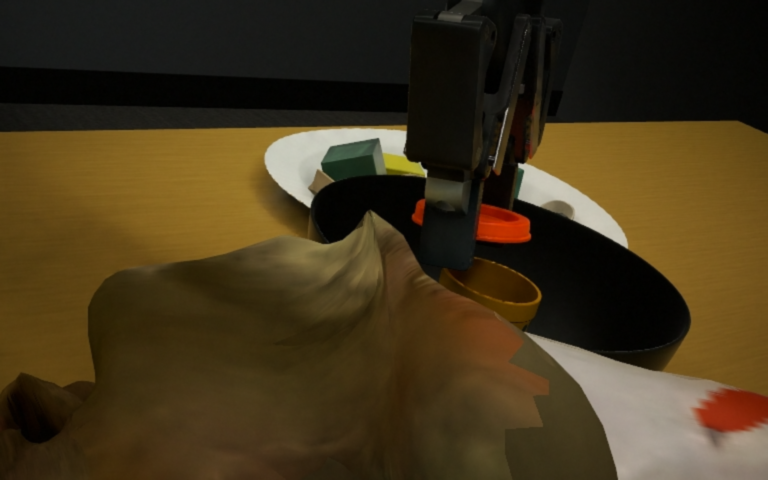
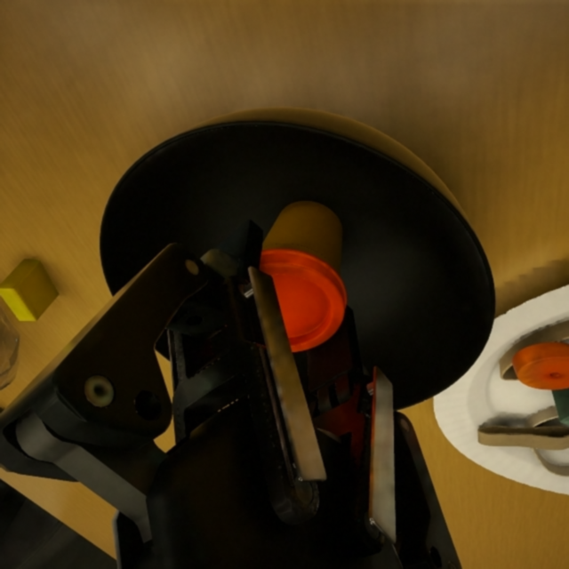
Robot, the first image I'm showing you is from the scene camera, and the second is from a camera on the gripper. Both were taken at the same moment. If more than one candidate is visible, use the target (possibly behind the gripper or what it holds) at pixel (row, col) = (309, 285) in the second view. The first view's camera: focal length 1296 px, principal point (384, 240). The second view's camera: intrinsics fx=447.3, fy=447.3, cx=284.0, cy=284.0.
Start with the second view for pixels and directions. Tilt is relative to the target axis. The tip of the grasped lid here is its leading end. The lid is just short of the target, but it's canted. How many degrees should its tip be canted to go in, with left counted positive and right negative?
-11°

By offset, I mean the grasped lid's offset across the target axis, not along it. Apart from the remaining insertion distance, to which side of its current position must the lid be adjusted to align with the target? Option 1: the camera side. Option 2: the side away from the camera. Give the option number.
2

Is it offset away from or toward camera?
Toward

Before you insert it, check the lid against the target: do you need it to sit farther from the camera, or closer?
Farther
